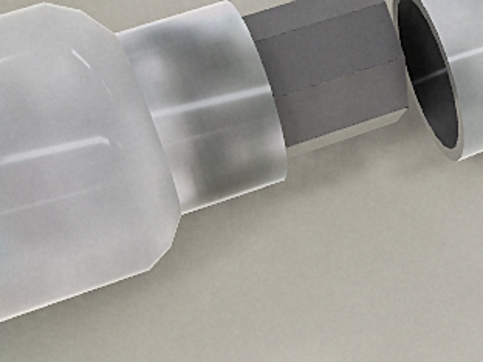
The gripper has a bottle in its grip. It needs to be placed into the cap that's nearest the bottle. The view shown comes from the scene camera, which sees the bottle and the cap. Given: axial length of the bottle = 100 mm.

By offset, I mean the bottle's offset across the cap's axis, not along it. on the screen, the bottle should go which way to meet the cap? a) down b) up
a
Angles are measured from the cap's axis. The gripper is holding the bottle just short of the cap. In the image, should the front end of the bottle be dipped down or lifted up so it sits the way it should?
up
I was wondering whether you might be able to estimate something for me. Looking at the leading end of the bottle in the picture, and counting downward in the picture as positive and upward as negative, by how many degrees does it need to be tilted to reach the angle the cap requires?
-3°
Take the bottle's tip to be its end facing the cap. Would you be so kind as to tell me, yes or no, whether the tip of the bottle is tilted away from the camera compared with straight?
Yes
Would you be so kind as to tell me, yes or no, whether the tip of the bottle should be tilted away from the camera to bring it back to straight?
No
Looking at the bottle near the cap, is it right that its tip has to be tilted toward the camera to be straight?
Yes
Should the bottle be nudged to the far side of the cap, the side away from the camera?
No
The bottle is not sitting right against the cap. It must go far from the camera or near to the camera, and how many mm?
Near to the camera, by 7.5 mm.
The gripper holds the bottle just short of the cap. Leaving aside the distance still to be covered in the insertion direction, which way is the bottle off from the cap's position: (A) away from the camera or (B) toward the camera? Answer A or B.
A
